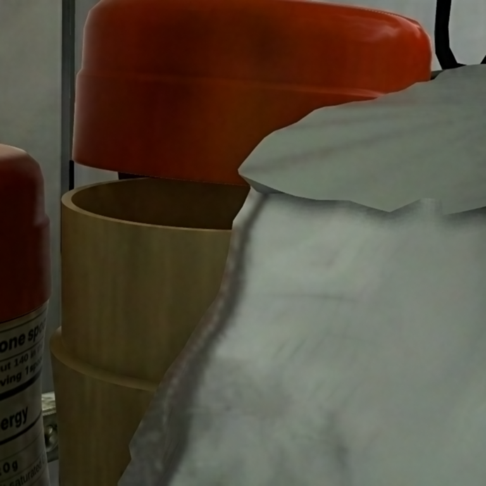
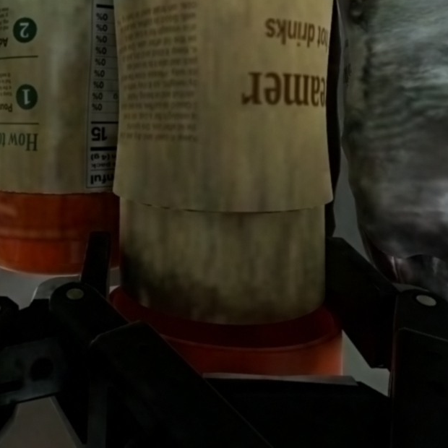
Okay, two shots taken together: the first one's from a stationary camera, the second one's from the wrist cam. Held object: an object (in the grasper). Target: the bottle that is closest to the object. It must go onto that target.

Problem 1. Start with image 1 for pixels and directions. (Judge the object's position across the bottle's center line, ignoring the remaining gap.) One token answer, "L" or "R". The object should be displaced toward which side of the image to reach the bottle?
L

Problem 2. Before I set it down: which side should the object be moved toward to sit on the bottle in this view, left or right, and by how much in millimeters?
Left, 4.2 millimeters

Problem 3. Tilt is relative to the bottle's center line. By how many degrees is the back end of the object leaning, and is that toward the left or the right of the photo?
2°, toward the right.

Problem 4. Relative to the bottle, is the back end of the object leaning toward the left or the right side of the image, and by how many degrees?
Toward the right side, 2 degrees

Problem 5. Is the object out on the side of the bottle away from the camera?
Yes

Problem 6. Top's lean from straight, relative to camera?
4° away from the camera.
